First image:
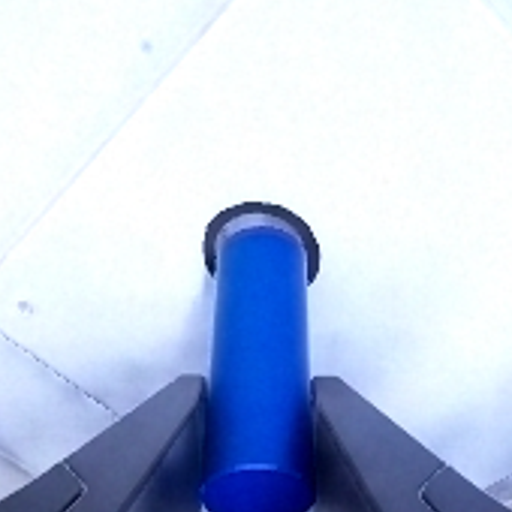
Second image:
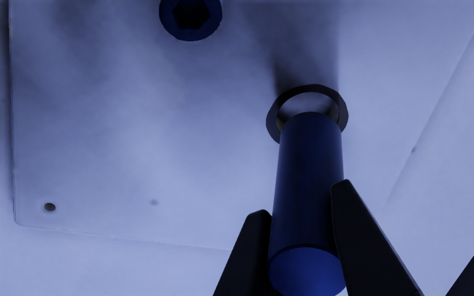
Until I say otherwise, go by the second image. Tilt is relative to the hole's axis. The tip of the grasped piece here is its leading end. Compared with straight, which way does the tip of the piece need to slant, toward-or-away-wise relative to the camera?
Toward the camera
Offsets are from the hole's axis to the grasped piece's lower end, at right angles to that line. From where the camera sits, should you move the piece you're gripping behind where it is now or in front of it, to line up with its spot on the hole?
In front
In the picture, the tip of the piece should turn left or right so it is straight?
left
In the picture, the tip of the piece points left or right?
right
